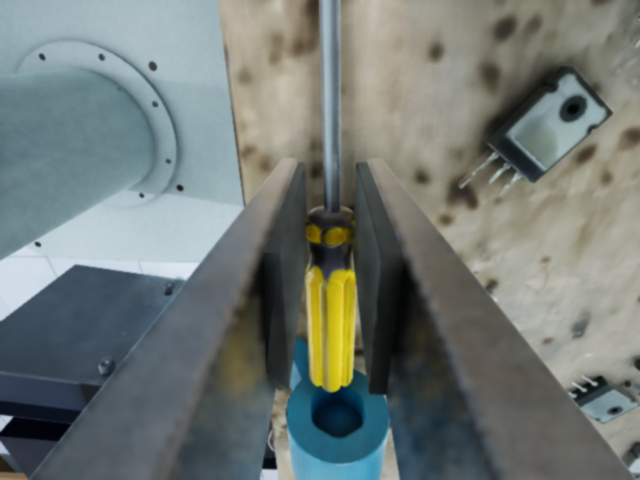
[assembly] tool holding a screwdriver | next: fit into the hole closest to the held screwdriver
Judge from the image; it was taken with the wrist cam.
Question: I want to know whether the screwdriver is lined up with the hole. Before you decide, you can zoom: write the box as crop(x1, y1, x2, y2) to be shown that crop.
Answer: crop(230, 180, 530, 480)
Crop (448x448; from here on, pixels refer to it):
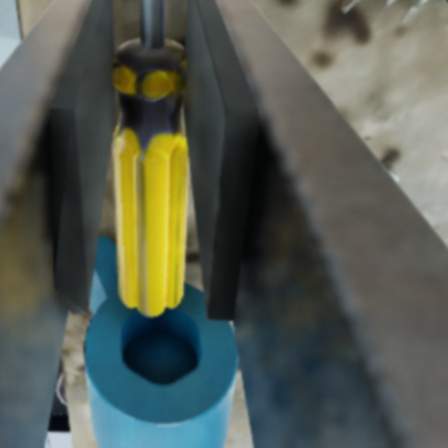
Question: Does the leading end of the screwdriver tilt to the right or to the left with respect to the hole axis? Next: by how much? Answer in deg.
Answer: 0 deg
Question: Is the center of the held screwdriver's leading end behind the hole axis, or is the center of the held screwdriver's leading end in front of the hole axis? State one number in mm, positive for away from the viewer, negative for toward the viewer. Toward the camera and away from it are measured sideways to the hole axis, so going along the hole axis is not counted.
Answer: +10.9
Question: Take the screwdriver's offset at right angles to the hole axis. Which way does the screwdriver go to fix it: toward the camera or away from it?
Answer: Toward the camera, 10.9 mm.
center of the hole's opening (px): [160, 341]
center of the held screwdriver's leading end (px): [150, 292]
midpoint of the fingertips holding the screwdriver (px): [151, 43]
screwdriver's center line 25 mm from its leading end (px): [150, 218]
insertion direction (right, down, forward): [0.02, 0.87, 0.50]
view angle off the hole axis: 33 deg
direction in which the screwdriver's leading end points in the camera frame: [0.02, 0.89, 0.46]
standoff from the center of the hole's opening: 3.6 mm
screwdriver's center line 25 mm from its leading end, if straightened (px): [151, 221]
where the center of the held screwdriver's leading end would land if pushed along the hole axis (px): [150, 301]
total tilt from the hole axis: 3 deg
